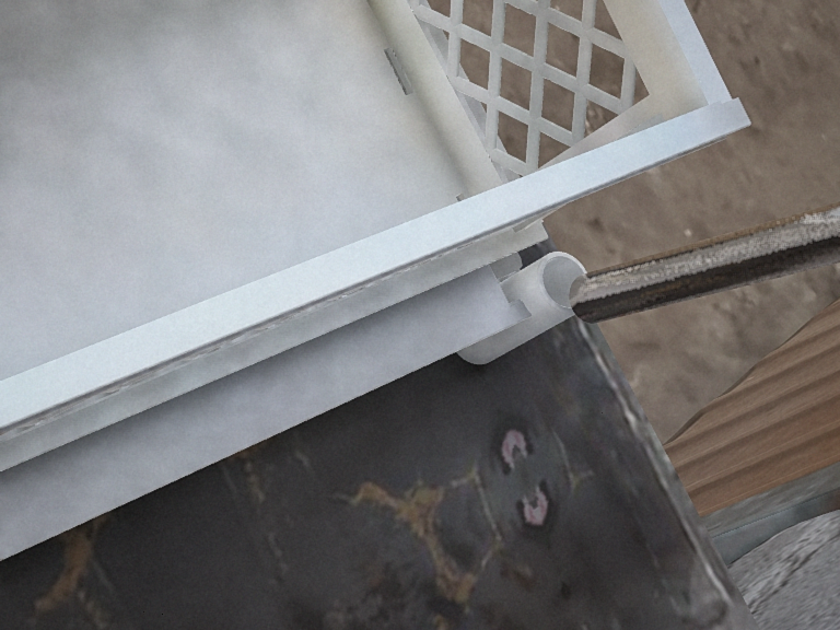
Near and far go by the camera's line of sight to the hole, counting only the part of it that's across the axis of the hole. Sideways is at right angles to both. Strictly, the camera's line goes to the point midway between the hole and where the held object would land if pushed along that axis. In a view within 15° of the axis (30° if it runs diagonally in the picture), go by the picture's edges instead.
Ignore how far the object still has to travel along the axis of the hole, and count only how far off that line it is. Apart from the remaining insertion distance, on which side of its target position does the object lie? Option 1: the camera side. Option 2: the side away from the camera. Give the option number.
2

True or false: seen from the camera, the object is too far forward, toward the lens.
False

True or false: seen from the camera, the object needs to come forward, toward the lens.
True

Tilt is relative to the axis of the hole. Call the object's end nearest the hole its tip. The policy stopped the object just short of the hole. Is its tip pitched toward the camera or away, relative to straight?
Its tip is pitched away from the camera.

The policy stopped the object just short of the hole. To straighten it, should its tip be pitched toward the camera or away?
Its tip should be pitched toward the camera.

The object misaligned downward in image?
Yes

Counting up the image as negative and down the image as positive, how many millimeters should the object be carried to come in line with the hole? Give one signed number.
-8.2 mm

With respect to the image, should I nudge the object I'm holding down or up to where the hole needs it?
up

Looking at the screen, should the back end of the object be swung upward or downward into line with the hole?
upward
